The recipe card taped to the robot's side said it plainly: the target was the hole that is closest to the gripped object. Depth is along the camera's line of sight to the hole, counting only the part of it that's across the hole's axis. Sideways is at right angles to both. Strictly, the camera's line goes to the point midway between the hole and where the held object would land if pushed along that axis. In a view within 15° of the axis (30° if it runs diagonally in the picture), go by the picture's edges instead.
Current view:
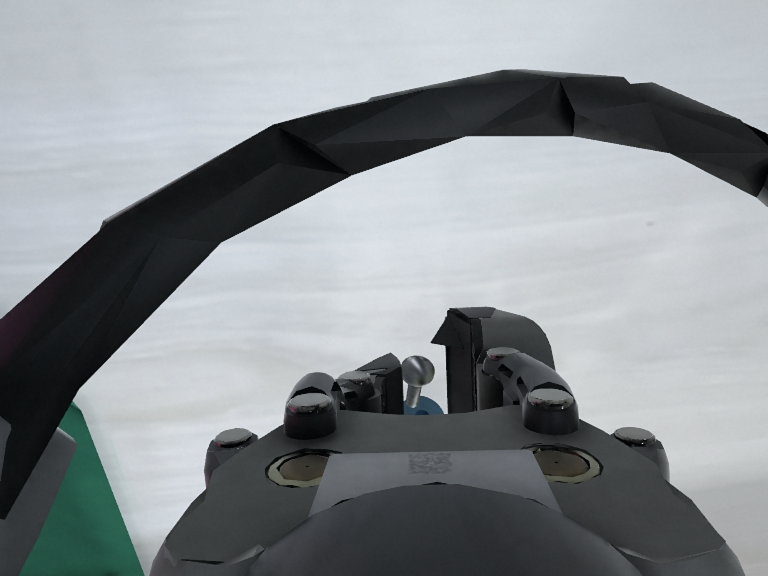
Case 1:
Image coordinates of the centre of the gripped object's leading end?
[412, 402]

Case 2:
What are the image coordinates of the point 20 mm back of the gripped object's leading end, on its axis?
[417, 371]

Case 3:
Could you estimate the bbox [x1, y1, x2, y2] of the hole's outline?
[414, 409, 430, 425]

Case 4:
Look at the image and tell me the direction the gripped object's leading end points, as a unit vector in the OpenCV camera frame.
[-0.05, 0.68, 0.74]

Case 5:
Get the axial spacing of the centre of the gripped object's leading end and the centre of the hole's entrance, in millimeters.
14.8 mm

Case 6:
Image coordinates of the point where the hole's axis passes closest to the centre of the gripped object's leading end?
[435, 399]

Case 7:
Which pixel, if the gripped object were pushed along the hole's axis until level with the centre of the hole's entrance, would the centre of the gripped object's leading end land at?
[400, 420]

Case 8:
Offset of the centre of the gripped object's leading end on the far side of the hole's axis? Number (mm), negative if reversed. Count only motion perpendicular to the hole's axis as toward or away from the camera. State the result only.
-7.2

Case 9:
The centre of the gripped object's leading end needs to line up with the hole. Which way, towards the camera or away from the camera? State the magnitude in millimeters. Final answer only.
away, 7.2 mm

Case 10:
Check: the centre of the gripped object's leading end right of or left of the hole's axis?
left

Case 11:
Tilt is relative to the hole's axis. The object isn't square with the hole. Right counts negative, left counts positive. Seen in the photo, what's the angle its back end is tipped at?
12°

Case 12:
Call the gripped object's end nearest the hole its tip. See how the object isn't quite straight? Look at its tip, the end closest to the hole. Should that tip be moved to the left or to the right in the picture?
Left
